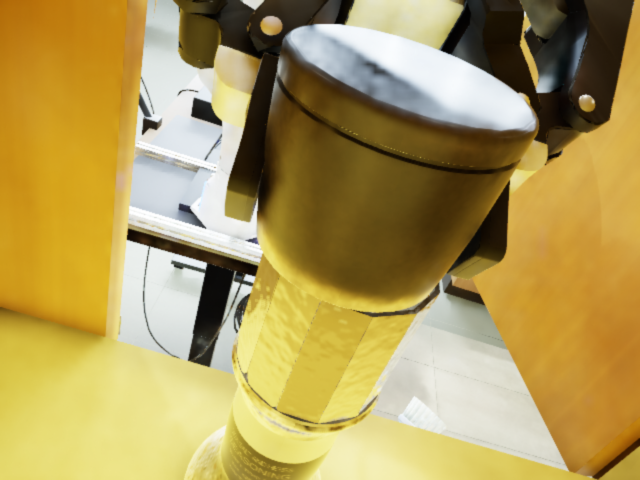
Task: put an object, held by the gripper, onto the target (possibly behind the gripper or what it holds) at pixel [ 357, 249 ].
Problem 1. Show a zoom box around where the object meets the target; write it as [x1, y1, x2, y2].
[190, 0, 580, 390]
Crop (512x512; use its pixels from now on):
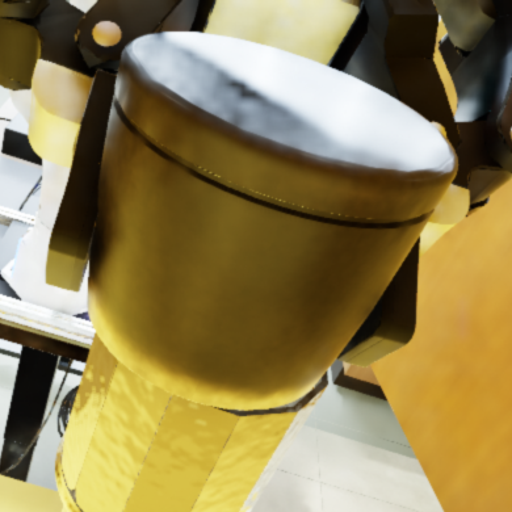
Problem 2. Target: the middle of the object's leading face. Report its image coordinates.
[206, 323]
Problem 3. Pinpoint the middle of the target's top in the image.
[219, 327]
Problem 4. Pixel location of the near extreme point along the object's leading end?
[172, 398]
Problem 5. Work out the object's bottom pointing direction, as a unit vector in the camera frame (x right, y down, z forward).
[-0.27, 0.77, 0.58]
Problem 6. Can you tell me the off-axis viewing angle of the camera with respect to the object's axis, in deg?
55°
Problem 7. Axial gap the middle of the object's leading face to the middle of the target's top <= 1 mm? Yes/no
yes
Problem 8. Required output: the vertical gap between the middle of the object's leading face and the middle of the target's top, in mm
0.6 mm
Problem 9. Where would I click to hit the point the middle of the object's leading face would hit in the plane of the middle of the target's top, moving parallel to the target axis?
[205, 325]
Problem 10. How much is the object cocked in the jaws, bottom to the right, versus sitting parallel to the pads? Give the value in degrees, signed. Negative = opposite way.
0
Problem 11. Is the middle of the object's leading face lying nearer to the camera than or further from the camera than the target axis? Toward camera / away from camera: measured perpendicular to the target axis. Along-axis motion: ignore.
nearer
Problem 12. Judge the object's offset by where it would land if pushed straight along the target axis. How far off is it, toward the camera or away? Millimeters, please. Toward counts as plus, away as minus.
+1.5 mm
